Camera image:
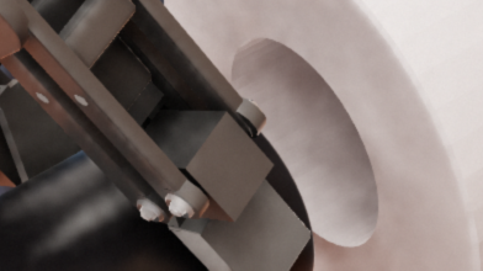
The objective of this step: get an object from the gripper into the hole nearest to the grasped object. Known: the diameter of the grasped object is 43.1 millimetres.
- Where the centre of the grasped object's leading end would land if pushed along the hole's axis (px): (308, 156)
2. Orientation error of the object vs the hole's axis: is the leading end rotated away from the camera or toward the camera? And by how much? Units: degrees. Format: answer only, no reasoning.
7 degrees away
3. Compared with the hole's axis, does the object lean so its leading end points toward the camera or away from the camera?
Away
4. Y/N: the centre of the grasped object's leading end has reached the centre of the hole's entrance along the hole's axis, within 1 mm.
No
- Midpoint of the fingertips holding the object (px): (178, 244)
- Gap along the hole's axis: 18 mm
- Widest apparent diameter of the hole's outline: 234 px
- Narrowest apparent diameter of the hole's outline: 103 px
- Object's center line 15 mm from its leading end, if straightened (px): (167, 235)
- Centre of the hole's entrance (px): (300, 143)
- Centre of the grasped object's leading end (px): (234, 198)
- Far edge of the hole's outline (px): (259, 167)
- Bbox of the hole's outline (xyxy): [231, 37, 378, 247]
